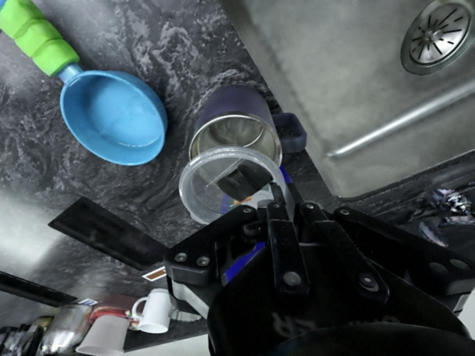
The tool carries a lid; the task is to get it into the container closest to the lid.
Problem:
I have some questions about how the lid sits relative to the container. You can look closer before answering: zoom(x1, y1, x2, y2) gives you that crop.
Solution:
zoom(140, 80, 290, 230)
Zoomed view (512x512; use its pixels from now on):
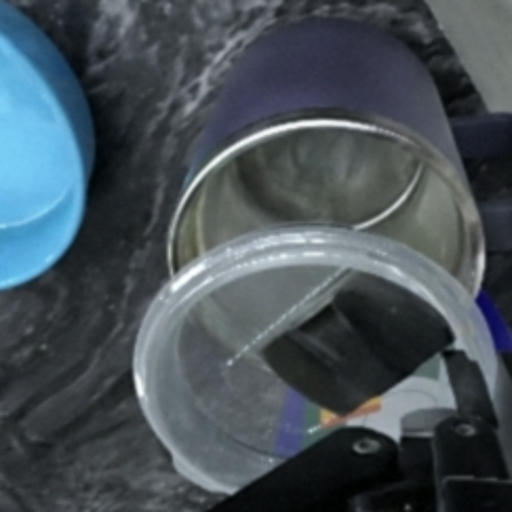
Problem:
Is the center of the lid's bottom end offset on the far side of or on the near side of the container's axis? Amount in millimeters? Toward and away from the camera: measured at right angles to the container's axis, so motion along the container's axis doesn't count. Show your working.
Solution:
Leading end at (317, 353), container at (325, 272)
Gap along the axis ≈ 25.0 mm
Pushed straight in, it lands at (319, 297)
Its miss has a component of 25.3 px to the far side
Scale that way ≈ 2.87 px/mm
Offset = 25.3 / 2.87 = 8.8 mm
Answer: 8.8 mm to the far side
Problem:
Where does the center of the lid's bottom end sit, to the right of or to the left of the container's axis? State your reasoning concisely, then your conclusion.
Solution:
Leading end at (317, 353), container at (325, 272)
Gap along the axis ≈ 25.0 mm
Pushed straight in, it lands at (319, 297)
Its miss has a component of 5.7 px left
Scale that way ≈ 3.48 px/mm
Offset = 5.7 / 3.48 = 1.6 mm
Answer: left
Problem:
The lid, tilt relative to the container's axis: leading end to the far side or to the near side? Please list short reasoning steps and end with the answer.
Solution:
If it were straight, the lid would be seen about 40° from end-on
It's seen about 38° from end-on
Its tail end leans 40 - 38 = 2° to the near side, so its leading end points to the far side
Answer: far side
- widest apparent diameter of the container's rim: 294 px
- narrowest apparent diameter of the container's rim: 246 px
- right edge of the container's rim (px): (472, 277)
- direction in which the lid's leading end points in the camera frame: [0.01, -0.60, 0.80]
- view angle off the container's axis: 34°
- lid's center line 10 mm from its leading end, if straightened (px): (316, 378)
